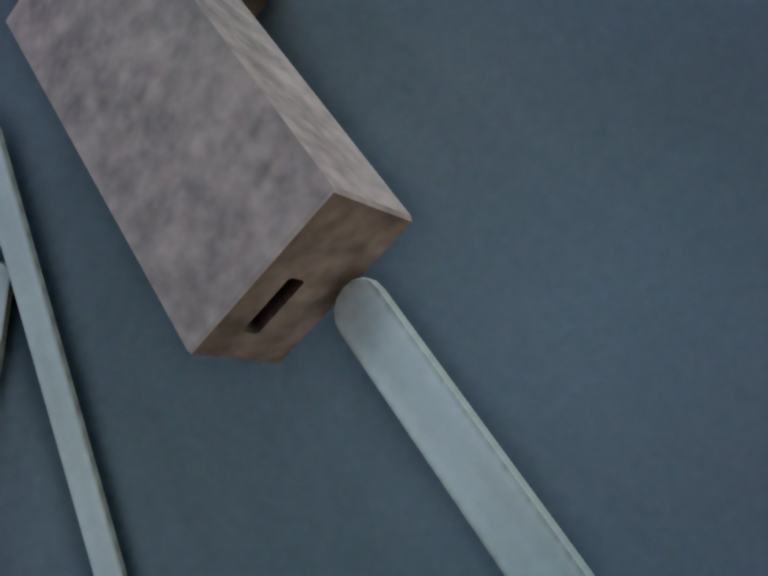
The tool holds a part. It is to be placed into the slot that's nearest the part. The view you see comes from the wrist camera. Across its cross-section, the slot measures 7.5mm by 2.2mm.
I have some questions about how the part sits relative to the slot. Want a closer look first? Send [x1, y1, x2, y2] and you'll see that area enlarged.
[70, 120, 510, 560]
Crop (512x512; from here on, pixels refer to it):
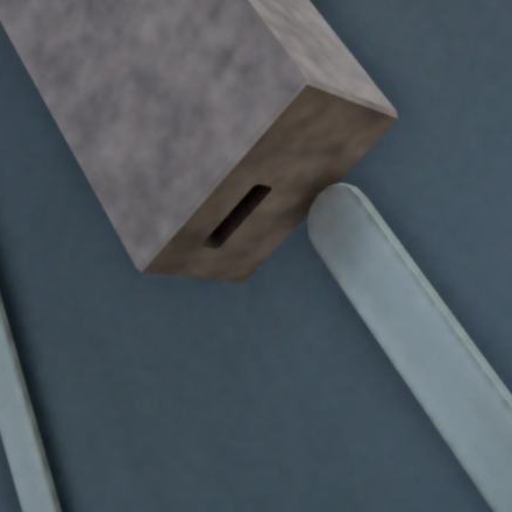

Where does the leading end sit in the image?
[321, 195]

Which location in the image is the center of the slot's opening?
[236, 217]

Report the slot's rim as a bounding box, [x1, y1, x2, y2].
[199, 183, 273, 249]

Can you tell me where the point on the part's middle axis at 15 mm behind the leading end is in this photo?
[419, 335]

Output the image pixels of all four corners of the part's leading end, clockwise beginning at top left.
[334, 171], [344, 172], [307, 218], [297, 218]

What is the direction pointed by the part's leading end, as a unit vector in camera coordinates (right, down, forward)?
[-0.53, -0.72, 0.45]

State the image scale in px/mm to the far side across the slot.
6.4

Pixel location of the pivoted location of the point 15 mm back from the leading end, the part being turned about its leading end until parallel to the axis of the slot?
[418, 335]

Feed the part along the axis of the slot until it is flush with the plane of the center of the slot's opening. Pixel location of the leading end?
[315, 187]

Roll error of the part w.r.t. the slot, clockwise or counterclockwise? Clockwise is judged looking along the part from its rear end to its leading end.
counterclockwise

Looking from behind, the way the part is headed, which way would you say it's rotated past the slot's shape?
Counterclockwise.

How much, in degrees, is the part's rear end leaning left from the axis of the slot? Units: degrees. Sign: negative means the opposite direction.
0

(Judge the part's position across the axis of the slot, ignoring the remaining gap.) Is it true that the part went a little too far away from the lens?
Yes

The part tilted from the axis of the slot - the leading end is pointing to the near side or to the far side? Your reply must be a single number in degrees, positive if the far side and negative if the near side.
-1

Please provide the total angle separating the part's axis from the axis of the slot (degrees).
1
